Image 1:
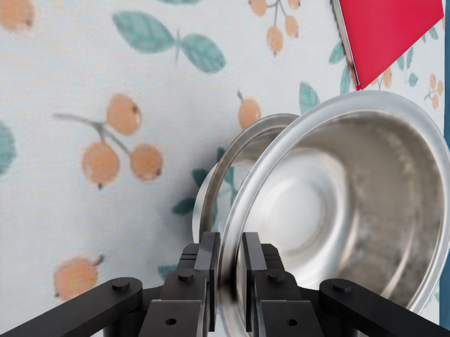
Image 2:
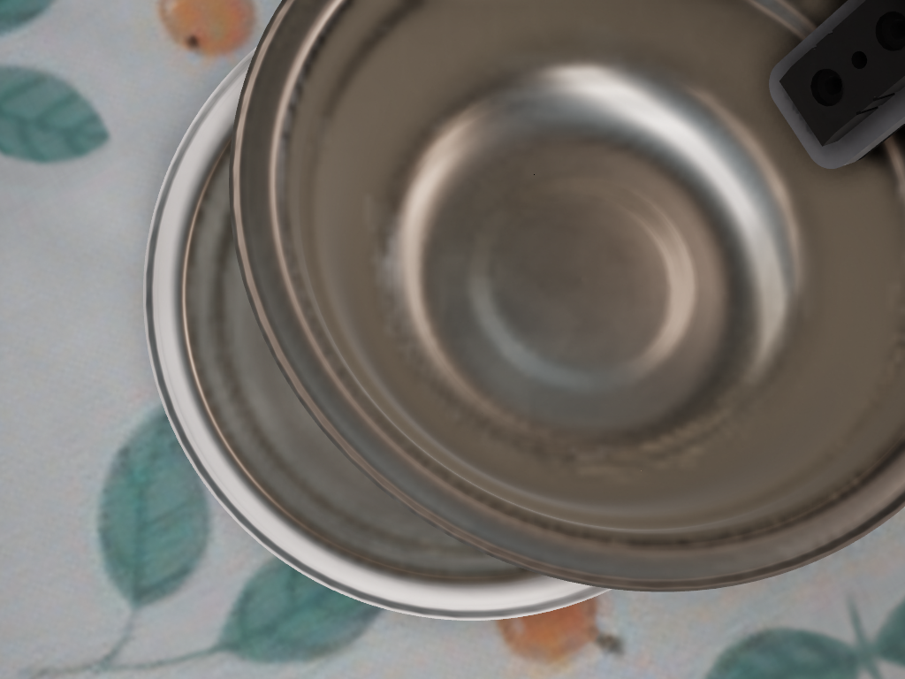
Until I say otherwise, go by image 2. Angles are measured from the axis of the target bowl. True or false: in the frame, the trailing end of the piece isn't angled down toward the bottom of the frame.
True
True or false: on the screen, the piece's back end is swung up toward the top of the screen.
True
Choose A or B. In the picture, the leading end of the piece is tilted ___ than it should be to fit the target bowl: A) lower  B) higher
A
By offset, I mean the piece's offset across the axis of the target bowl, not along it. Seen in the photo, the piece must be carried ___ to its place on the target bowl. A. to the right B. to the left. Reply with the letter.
B
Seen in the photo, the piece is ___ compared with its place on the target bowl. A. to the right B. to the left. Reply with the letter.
A
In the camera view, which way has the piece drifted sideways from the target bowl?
To the right
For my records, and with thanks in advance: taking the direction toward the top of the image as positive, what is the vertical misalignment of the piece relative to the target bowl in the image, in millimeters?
-0.9 mm
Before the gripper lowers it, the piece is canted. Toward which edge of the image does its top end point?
Right
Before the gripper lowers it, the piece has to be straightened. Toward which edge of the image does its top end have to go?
Left
